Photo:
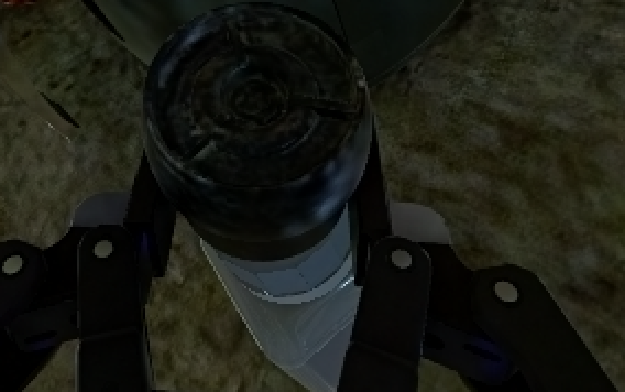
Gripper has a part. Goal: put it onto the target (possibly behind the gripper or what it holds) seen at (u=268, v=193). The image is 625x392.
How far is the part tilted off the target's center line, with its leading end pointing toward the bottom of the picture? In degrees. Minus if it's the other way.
2
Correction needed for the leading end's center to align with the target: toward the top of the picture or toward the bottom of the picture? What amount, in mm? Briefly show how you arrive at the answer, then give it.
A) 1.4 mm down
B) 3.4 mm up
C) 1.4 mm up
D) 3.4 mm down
Leading end at (261, 173), target at (268, 193)
Gap along the axis ≈ 5.7 mm
Pushed straight on, it lands at (267, 181)
Its miss has a component of 12.1 px toward the top of the picture
Scale that way ≈ 3.55 px/mm
Offset = 12.1 / 3.55 = 3.4 mm
Final answer: D
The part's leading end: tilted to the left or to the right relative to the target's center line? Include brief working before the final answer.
Leading end at (261, 173)
30 mm back along its center line: (256, 113)
If it were straight, that would be at (228, 119)
The difference has a component of 27.8 px to the right
At about 4.15 px/mm, that's 27.8 / 4.15 = 6.7 mm
Its rear end leans asin(6.7 / 30) = 13° that way, so its leading end points to the left
Final answer: Left
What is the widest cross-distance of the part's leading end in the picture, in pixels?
174
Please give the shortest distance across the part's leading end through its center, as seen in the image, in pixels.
164
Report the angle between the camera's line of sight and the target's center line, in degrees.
26
